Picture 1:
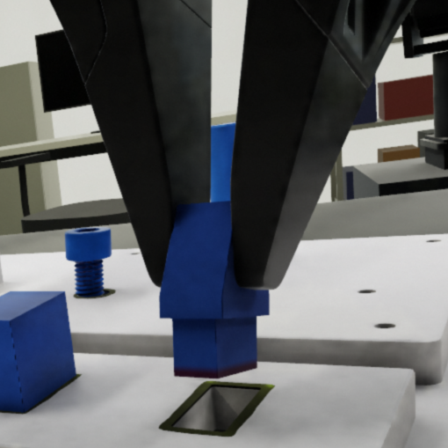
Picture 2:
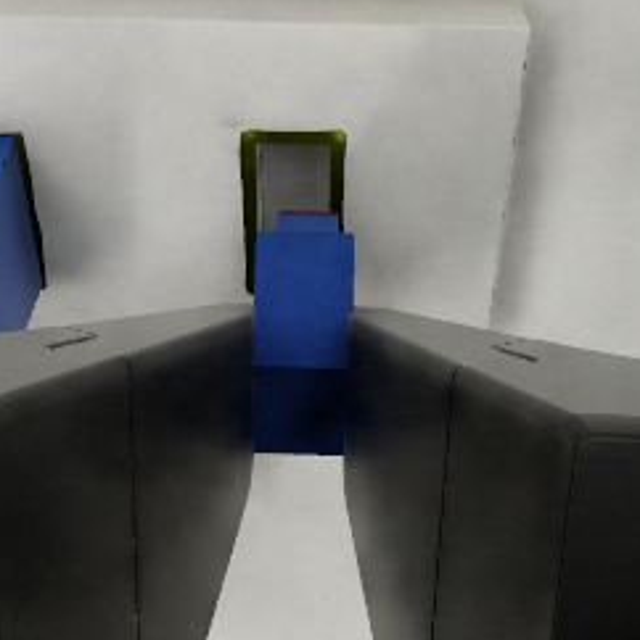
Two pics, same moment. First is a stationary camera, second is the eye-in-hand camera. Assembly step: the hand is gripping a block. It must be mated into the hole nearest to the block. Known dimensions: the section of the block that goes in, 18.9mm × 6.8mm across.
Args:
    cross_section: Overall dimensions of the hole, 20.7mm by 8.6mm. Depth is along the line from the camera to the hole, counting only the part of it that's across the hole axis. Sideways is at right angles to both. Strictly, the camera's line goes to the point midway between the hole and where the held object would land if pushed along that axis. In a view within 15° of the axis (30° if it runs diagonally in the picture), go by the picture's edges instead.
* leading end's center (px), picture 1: (216, 372)
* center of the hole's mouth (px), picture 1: (217, 406)
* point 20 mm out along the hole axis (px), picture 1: (207, 288)
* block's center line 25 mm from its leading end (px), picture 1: (215, 213)
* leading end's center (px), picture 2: (305, 286)
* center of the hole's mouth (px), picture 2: (292, 218)
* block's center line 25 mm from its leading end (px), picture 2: (298, 403)
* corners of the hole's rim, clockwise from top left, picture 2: (254, 142), (331, 144), (327, 288), (257, 286)
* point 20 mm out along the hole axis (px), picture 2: (286, 332)
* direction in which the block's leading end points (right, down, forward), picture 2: [0.00, -0.43, 0.90]
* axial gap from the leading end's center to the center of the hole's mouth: 7.4 mm
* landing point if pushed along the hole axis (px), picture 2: (307, 247)
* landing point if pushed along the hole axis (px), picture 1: (220, 416)

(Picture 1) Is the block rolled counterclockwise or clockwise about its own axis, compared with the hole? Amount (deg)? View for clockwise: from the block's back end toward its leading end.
clockwise, 1°

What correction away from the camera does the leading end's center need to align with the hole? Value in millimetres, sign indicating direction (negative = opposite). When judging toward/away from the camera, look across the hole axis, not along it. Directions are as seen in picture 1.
4.5

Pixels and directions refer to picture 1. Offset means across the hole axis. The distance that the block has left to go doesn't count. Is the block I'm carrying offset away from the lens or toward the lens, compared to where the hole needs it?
It's offset toward the lens.

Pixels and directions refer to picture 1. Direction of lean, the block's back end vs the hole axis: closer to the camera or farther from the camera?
farther

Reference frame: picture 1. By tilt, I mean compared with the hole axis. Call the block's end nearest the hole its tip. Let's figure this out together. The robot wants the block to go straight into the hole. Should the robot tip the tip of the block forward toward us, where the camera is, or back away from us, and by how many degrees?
Back away from us, 12 degrees.

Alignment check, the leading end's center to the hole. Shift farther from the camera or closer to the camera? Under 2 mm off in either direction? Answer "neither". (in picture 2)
closer

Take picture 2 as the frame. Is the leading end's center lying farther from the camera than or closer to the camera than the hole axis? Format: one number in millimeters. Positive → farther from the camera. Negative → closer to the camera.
4.1
